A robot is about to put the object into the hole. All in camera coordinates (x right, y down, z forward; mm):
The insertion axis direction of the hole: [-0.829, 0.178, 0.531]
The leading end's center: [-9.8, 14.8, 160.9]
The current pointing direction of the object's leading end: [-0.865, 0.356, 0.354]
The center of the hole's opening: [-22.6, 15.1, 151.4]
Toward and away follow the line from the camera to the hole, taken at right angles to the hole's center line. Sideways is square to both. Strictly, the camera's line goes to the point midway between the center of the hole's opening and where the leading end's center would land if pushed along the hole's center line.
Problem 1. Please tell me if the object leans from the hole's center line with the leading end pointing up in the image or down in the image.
Down

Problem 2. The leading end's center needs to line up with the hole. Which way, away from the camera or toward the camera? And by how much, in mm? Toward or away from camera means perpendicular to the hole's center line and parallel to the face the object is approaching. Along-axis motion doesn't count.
15 mm toward

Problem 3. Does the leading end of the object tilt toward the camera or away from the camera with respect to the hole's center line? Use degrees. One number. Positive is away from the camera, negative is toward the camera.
-10
